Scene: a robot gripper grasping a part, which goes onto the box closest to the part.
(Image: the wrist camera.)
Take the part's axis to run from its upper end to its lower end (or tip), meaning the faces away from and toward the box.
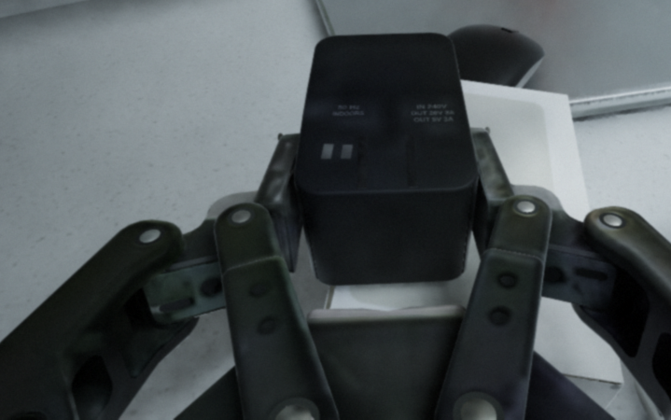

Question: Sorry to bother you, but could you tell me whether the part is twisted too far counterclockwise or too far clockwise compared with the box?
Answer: Counterclockwise

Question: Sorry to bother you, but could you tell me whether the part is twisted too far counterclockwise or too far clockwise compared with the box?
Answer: Counterclockwise

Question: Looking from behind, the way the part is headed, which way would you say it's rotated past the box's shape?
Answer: Counterclockwise.

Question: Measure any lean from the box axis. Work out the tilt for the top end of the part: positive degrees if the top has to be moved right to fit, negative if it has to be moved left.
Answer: +4.8°

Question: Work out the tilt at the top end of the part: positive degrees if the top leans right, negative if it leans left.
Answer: -4.8°

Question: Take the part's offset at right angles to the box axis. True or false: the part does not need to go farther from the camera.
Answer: False

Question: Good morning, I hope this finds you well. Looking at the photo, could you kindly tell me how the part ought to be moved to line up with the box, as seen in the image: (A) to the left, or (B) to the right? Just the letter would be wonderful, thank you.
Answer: B

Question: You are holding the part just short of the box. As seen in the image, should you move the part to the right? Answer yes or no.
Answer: Yes

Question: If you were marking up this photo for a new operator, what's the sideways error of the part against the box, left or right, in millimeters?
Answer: Left, 29.2 mm
